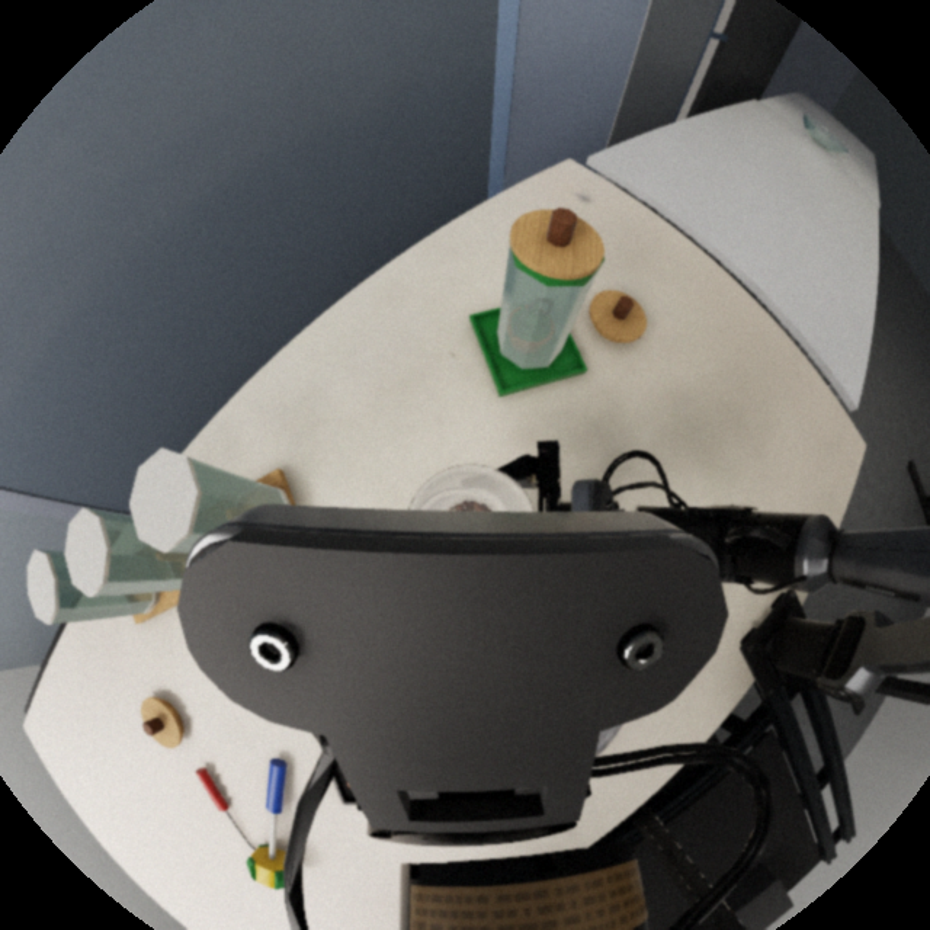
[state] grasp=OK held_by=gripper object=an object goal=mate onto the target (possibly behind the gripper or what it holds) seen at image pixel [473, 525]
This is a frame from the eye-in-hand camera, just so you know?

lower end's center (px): x=457, y=532
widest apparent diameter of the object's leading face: 91 px
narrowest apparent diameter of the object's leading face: 89 px
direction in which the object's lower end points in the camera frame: [-0.06, 0.06, 1.00]
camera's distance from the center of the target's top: 21.1 cm
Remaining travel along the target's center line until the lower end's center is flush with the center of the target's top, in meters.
Hard to tell when looking along the axis: probably 0.0080 to 0.0300 m. A side view would help.
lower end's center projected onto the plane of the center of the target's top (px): x=458, y=533
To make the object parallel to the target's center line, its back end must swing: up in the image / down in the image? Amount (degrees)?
Hard to tell from this view: somewhere between 23.0 deg up and 48.0 deg down. A closer look or another angle would help.
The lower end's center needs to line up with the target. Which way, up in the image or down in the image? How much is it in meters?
up, 0.0046 m
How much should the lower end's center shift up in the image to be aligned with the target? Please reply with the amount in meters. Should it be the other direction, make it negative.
0.0046
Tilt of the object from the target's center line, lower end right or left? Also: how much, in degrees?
Unclear from this view: somewhere between 58.0 deg left and 13.0 deg right. I'd look again from closer, or from another side.
